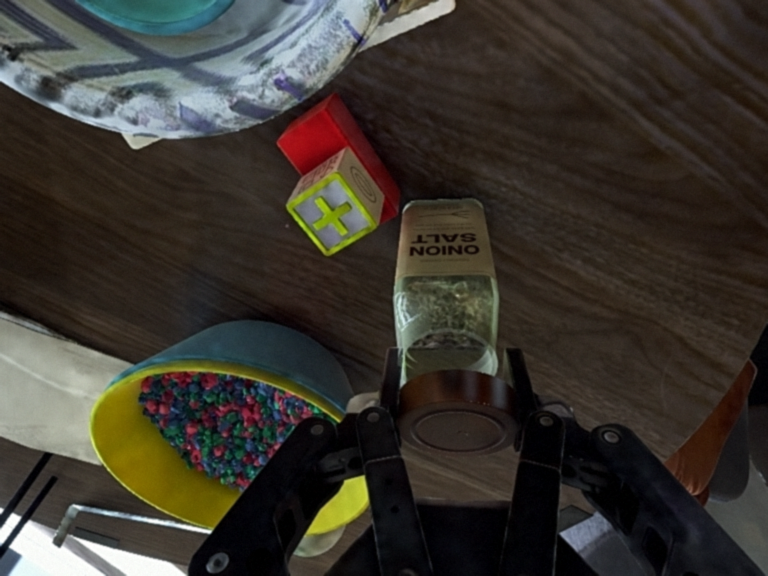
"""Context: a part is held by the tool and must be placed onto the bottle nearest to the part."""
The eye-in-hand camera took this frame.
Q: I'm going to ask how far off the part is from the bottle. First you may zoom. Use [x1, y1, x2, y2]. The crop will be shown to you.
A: [360, 300, 560, 500]
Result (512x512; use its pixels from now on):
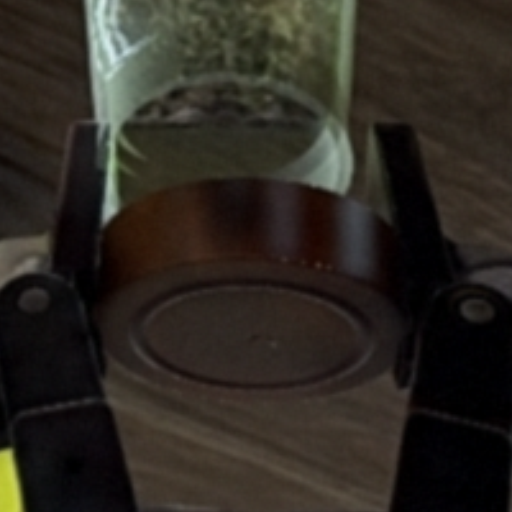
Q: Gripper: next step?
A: Swing the part's tail end 10° nearer to the camera, pivoting on its leading end. Move the part 3 mm to the left and 8 mm nearer to the camera. Then slide it straight on.
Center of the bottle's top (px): (222, 168)
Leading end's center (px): (247, 261)
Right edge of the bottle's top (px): (354, 165)
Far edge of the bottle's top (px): (226, 253)
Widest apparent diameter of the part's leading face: 310 px
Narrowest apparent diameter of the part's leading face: 155 px
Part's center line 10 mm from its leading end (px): (249, 324)
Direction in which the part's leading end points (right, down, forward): [0.08, -0.73, 0.68]
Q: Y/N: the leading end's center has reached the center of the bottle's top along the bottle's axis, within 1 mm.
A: No
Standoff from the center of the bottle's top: 11 mm
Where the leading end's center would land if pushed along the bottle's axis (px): (244, 203)
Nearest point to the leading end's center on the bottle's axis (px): (224, 225)
